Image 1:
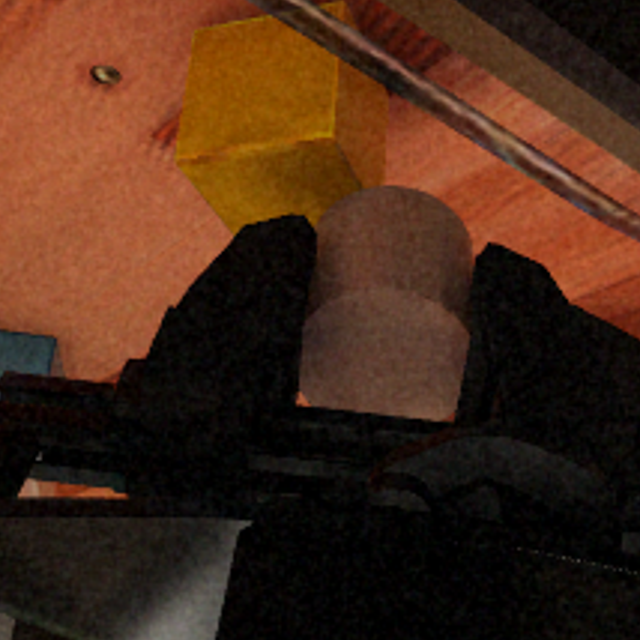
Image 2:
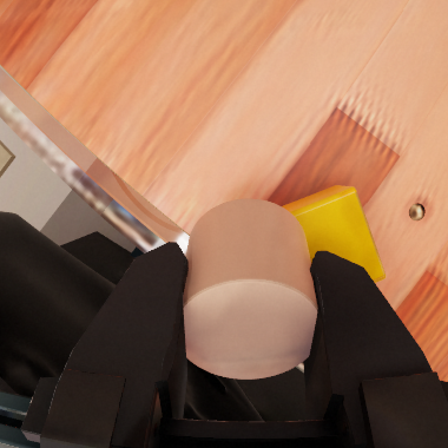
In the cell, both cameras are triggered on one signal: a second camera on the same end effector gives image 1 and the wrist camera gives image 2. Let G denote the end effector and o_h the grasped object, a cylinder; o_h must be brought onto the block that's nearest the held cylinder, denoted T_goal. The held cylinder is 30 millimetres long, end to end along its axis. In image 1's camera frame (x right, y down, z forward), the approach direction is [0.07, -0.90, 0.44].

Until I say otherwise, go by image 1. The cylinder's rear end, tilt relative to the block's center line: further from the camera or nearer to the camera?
nearer

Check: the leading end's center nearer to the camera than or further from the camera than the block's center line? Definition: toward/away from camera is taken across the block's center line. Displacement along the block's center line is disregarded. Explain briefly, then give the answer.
Image 1: leading end at (390, 256), block at (281, 195)
Image 2: leading end at (247, 248), block at (322, 254)
Let g be the gap along the axis, d the offset away from image 1's camera, and s the offset to the right in image 1
s ≈ 19.9 mm
In image 1 it looks 8.3 mm out along the axis: 0.84 g + 0.54 d - 0.04 s = 8.3
In image 2 it looks -13.4 mm out along the axis: 0.22 g - 0.71 d - 0.67 s = -13.4
Solving: g = 9.0 mm, d = 2.9 mm
=> further

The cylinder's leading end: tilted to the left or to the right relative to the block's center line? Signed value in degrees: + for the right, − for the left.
+2
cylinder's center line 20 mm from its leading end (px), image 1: (385, 325)
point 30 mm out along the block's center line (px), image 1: (264, 351)
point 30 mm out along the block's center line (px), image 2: (343, 277)
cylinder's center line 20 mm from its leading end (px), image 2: (248, 302)
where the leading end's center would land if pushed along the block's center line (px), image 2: (247, 243)
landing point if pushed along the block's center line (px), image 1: (392, 213)

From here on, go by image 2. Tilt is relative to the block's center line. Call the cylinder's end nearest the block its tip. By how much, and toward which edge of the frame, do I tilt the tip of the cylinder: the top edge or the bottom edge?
27° toward the bottom edge
